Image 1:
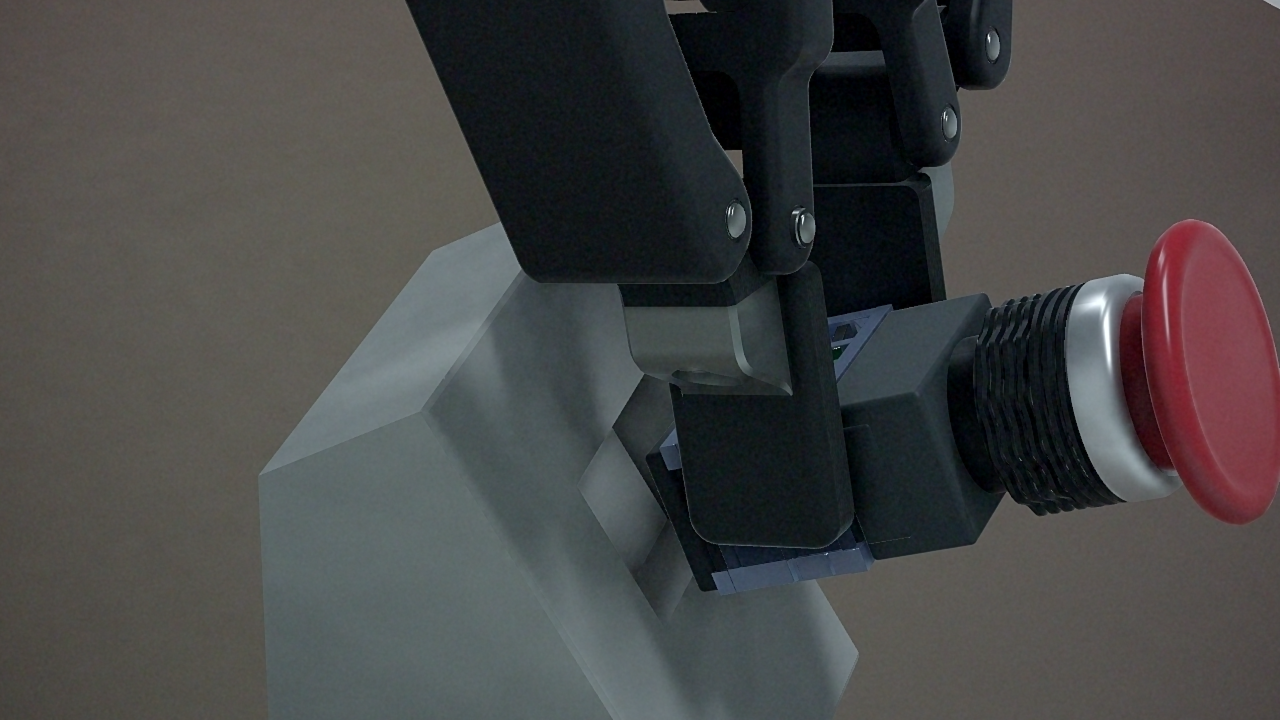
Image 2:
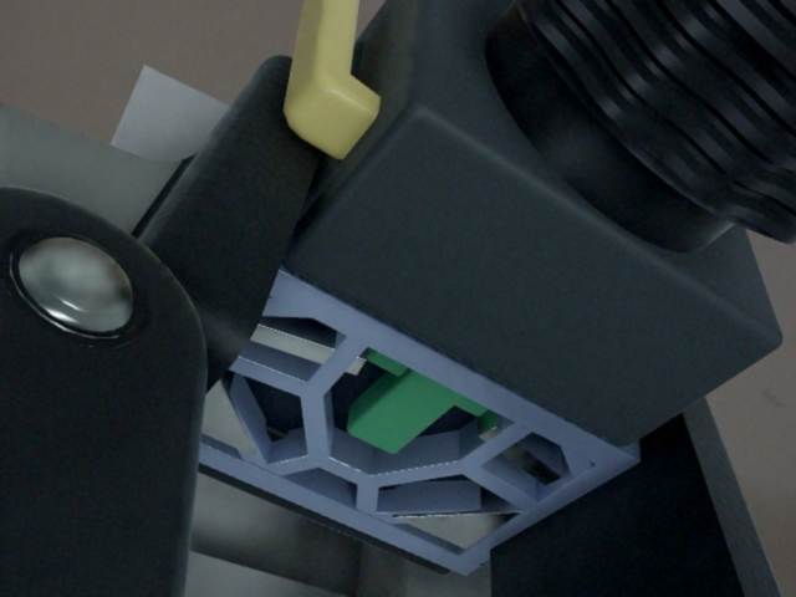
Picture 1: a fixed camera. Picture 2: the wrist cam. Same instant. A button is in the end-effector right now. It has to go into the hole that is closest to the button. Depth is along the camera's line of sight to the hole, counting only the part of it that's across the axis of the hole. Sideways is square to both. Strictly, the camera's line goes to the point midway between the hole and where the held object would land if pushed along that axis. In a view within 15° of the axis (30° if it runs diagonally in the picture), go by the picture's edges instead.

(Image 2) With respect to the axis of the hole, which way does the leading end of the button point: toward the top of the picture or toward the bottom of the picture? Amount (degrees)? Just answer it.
0°
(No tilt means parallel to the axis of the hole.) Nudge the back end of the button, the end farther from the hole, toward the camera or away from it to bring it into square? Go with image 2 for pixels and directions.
Toward the camera
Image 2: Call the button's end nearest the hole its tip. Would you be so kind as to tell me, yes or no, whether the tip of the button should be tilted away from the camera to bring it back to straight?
Yes
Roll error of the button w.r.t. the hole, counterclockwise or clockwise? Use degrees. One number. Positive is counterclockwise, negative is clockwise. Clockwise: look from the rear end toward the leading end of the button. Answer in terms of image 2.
-3
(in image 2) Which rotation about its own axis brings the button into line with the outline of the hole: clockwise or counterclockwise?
Counterclockwise
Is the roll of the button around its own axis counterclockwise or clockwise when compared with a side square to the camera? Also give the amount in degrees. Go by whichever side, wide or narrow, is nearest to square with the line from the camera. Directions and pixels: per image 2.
28° counterclockwise
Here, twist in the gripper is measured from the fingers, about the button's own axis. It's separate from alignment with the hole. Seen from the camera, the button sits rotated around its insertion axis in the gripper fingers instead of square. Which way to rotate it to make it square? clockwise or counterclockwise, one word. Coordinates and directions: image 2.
clockwise
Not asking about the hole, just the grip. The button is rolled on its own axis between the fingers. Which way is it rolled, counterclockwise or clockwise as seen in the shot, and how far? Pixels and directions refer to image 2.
Counterclockwise, 8°
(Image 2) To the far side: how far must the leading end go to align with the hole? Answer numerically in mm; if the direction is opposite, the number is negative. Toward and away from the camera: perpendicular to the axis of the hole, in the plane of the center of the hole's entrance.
0.4
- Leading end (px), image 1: (716,465)
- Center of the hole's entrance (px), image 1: (659,490)
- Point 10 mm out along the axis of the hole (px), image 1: (717,468)
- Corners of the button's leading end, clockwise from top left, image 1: (733,342), (786,473), (698,595), (641,457)
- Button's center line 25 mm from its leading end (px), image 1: (875,436)
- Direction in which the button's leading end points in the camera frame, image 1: [-0.85, 0.18, 0.49]
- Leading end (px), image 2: (304,418)
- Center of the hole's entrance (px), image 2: (267,454)
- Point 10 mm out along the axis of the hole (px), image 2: (307,415)
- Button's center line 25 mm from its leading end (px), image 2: (461,266)
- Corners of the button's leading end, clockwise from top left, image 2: (168,261), (450,405), (445,581), (102,436)
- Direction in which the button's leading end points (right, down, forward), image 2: [-0.57, 0.57, 0.59]
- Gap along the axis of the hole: 9.9 mm
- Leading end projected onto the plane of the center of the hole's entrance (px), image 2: (264,457)
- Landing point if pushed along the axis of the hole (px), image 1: (658,487)
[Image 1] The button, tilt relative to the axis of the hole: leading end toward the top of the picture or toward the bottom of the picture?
Up
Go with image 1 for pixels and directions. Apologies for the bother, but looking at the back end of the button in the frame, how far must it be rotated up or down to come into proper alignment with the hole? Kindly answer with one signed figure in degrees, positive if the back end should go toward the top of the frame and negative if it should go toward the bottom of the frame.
+8°
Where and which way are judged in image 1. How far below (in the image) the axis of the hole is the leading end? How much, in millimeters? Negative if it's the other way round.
-0.4
